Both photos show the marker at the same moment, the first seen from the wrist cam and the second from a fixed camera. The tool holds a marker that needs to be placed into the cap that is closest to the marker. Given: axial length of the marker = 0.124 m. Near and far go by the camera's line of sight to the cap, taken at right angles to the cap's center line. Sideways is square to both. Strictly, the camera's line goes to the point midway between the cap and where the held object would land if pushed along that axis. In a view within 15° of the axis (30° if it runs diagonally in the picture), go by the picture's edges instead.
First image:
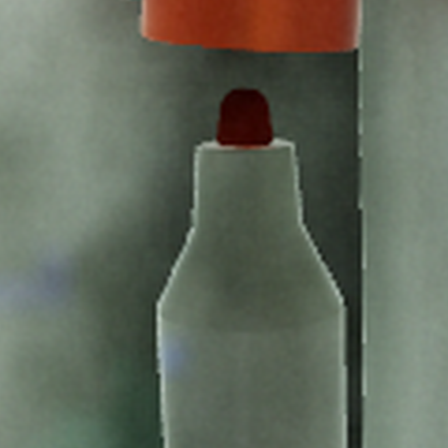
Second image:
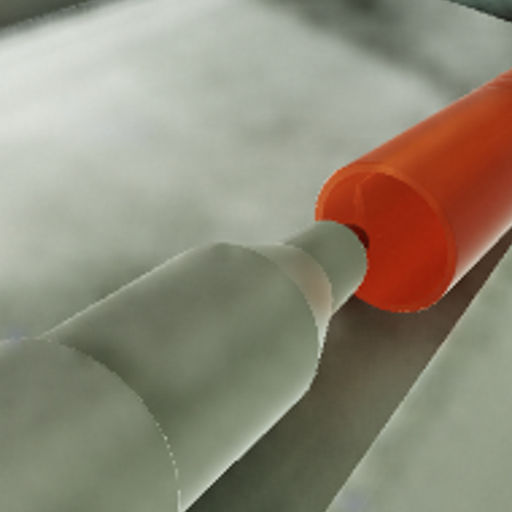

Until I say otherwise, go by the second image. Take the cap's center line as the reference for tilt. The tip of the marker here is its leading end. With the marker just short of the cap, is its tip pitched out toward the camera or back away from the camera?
Back away from the camera
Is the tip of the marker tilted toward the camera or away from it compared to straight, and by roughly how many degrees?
Away from the camera, 6°
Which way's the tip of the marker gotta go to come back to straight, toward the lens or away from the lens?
Toward
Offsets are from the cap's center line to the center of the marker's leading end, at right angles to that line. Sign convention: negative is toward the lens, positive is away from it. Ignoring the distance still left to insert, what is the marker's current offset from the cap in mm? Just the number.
-1.2
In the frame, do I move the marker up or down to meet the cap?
down
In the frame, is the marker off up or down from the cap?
up
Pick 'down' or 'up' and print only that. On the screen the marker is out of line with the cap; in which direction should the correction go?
down
